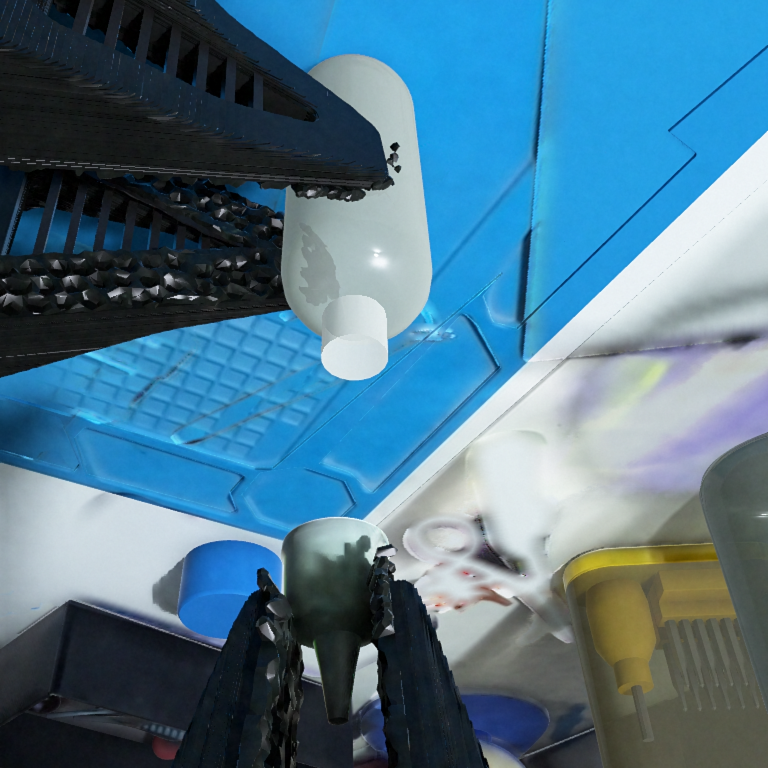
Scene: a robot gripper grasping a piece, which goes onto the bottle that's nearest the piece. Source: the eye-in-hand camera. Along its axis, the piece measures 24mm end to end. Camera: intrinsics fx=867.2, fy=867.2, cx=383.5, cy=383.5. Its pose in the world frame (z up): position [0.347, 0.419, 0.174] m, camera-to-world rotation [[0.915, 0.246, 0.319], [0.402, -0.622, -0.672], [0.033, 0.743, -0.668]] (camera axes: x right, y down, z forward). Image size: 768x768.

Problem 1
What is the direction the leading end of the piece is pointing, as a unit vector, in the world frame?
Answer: [-0.02, -0.01, -1.00]
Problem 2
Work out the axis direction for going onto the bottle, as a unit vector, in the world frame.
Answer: [0.00, 0.00, -1.00]
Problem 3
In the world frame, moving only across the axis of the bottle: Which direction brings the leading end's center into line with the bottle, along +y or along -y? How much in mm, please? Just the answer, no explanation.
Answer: +y, 3 mm
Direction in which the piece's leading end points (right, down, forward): [-0.06, -0.74, 0.67]
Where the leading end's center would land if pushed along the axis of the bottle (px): (336, 366)
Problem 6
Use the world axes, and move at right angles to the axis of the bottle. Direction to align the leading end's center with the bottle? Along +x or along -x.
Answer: +x
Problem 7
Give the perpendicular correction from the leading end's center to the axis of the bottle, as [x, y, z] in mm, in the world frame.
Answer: [2.0, 2.9, 0.0]
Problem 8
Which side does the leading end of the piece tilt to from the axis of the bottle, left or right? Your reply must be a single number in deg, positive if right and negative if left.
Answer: -1
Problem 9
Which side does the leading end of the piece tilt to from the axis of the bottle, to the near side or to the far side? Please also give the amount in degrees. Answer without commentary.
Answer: 0 degrees
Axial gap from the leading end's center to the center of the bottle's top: 34 mm
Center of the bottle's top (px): (354, 358)
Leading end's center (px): (335, 546)
